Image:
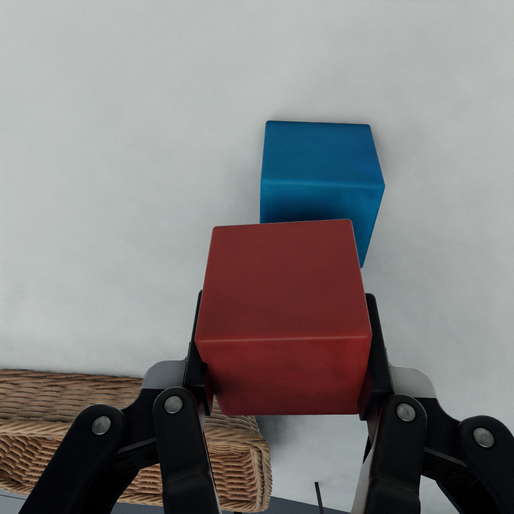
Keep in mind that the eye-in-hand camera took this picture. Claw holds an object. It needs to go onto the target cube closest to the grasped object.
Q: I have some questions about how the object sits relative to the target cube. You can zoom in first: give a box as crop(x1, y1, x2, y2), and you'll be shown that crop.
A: crop(130, 80, 440, 390)
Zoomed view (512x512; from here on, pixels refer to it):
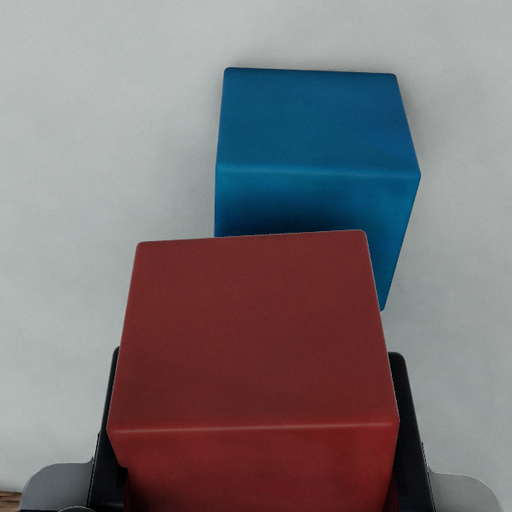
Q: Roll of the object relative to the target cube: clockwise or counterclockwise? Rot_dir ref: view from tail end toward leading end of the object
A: counterclockwise
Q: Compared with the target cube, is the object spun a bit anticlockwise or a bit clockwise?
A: anticlockwise
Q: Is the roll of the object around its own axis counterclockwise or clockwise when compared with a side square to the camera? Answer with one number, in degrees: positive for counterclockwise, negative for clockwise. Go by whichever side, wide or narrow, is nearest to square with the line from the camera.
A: 3
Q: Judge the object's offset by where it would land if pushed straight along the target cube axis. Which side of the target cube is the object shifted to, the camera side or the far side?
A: The camera side, 2.6 mm.
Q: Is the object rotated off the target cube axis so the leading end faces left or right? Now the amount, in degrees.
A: left, 1°
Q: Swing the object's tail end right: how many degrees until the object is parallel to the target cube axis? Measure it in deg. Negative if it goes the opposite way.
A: -1
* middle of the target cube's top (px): [307, 247]
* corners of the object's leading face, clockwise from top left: [135, 238], [365, 225], [355, 370], [168, 377]
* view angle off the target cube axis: 42°
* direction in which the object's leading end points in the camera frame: [0.04, -0.72, 0.70]
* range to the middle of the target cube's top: 18.8 cm
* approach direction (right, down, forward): [0.06, -0.72, 0.69]
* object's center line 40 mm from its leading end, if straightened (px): [253, 457]
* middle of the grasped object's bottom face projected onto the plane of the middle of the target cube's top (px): [256, 241]
